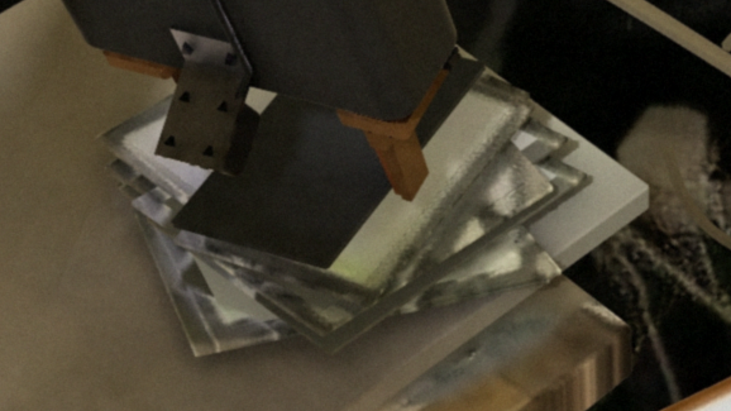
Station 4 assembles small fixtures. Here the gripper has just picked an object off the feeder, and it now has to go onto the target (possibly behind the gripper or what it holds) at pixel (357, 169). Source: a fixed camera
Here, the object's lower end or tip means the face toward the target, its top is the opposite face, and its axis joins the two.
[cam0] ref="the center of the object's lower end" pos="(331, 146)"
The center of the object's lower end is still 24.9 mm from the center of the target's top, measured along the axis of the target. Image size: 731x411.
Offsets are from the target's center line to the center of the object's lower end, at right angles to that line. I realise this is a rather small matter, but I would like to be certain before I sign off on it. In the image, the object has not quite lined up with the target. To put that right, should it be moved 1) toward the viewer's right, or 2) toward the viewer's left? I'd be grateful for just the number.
1

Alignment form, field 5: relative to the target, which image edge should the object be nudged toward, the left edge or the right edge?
Right edge

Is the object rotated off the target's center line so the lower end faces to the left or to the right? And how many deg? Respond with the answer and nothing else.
6.9° right

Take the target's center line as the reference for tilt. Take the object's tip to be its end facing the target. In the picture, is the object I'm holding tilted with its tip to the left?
No

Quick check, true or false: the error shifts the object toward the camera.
True

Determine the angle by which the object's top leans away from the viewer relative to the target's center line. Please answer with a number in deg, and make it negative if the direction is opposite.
+3.5
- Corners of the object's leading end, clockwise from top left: (334, 32), (487, 68), (327, 270), (171, 227)
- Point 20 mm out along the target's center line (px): (353, 130)
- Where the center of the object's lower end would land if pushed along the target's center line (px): (336, 195)
